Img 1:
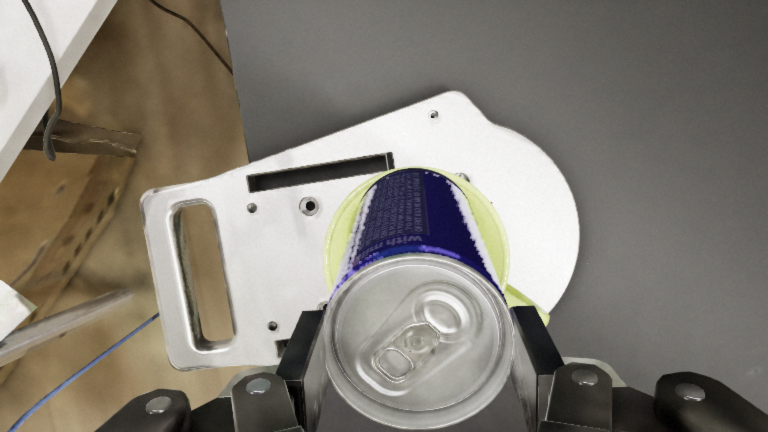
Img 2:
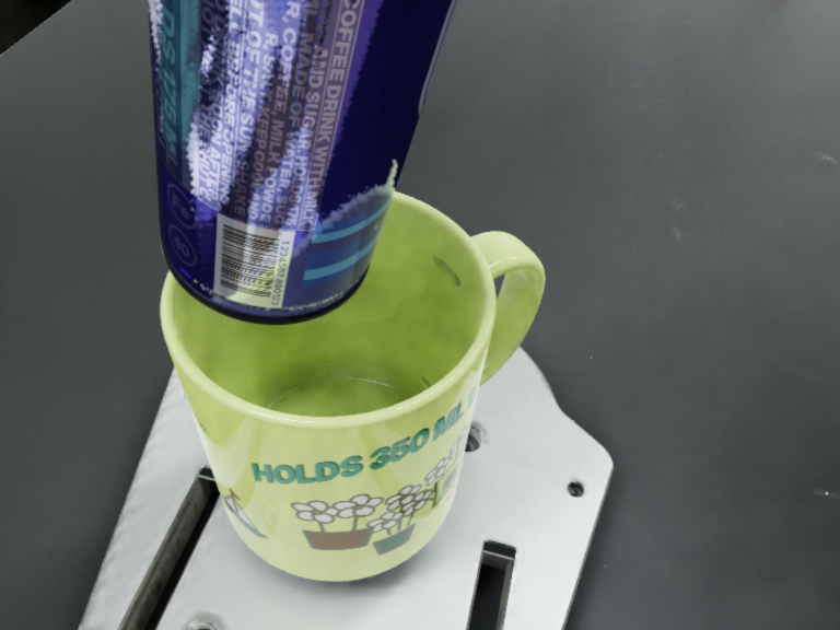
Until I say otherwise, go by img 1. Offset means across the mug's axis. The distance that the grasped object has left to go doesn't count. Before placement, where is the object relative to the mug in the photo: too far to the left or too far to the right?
It's too far to the left.
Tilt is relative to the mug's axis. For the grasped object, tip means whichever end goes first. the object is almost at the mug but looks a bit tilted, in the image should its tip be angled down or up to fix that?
its tip should be angled down.
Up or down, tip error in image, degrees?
Up 13.2°
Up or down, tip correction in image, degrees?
Down 13.2°
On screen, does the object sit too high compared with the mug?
Yes
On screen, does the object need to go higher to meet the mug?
No
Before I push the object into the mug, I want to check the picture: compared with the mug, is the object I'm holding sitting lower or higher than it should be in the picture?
higher
